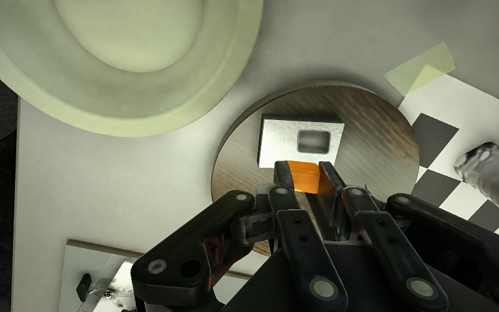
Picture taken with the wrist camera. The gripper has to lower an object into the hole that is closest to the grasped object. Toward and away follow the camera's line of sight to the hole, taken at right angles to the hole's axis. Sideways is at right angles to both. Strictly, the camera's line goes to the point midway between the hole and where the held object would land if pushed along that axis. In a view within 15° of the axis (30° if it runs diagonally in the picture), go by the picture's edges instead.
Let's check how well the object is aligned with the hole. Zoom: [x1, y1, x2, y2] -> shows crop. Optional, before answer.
[220, 60, 350, 190]
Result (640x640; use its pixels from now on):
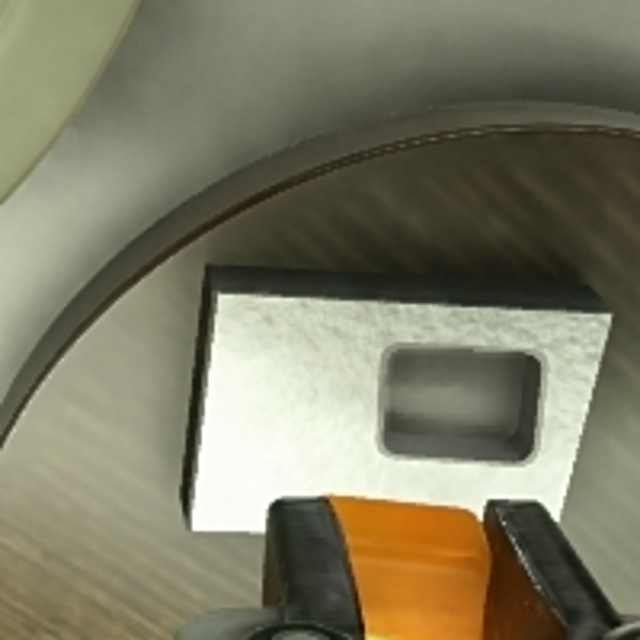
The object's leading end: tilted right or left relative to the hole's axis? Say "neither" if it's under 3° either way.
Right
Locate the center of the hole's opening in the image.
[461, 406]
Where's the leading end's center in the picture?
[392, 547]
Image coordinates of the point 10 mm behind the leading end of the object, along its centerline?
[397, 594]
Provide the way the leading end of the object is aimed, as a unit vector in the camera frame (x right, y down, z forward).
[0.09, -0.52, 0.85]
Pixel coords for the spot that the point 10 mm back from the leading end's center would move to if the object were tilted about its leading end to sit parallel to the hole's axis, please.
[410, 591]
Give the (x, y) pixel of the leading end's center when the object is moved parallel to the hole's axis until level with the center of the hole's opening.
[349, 446]
